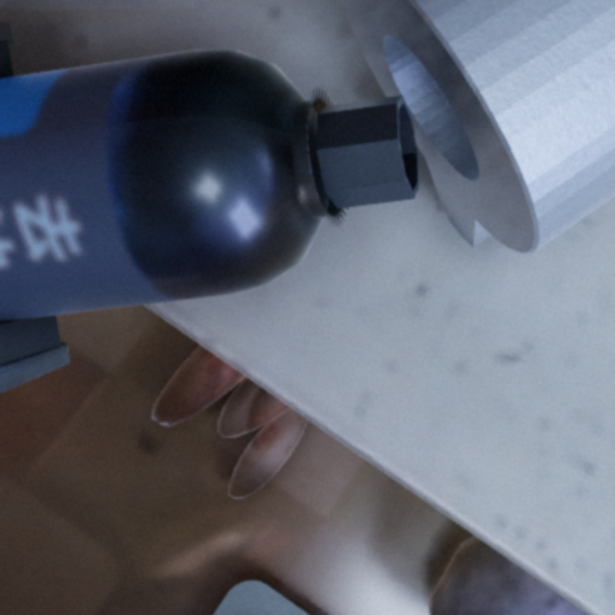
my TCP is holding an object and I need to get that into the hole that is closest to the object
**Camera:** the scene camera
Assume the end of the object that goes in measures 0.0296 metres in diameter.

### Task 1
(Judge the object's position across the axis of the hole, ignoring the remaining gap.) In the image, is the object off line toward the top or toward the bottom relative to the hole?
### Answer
Toward the bottom
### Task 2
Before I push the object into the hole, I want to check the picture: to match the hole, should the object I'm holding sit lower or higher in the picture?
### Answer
higher
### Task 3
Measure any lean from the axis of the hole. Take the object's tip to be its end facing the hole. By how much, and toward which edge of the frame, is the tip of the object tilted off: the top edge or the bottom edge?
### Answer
24.4° toward the bottom edge
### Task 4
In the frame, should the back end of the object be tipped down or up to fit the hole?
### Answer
down
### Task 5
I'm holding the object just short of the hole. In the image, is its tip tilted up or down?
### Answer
Down
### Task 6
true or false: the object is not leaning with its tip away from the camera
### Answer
true
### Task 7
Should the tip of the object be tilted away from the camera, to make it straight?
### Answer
Yes
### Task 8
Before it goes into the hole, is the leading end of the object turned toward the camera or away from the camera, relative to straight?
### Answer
toward
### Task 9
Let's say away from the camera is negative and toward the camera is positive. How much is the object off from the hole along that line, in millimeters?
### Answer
-8.5 mm
